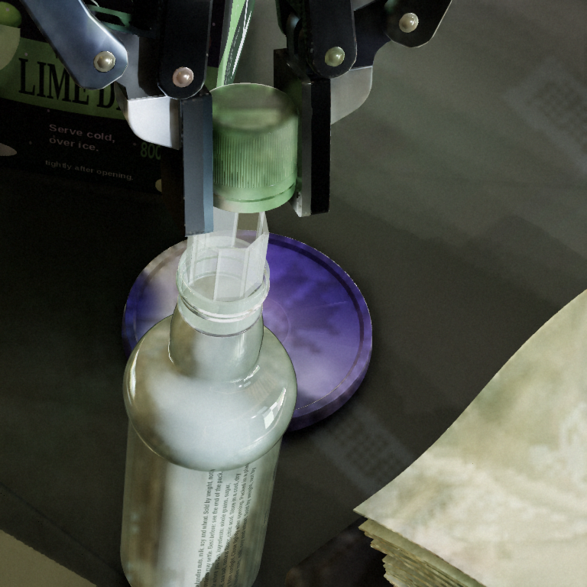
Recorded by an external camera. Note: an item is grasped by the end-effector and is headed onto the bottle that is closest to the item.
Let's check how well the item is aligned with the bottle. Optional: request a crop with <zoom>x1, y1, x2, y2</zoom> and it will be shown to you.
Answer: <zoom>100, 20, 360, 280</zoom>
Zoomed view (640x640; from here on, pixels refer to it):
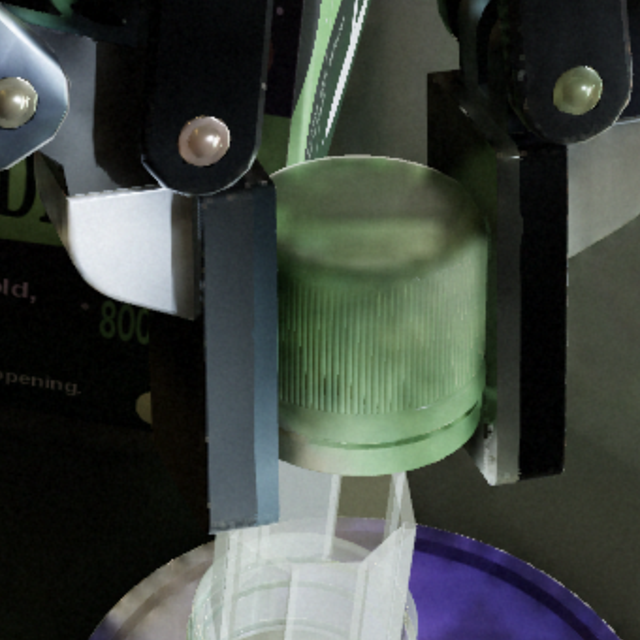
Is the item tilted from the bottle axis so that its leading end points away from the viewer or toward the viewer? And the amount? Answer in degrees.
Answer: 13.7 degrees toward
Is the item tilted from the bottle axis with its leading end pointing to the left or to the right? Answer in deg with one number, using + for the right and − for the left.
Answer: 5.2
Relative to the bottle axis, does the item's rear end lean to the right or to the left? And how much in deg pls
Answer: 5.2 degrees left
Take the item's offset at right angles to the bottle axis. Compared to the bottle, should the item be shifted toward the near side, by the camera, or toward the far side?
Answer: Toward the near side, 2 mm.
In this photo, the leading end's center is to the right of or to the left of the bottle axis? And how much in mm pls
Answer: 3 mm right
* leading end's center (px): (357, 409)
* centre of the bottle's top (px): (318, 503)
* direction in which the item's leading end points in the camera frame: [-0.03, 0.81, 0.58]
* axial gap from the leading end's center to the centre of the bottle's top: 13 mm
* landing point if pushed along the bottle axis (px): (346, 495)
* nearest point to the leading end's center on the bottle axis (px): (328, 417)
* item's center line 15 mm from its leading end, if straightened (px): (370, 305)
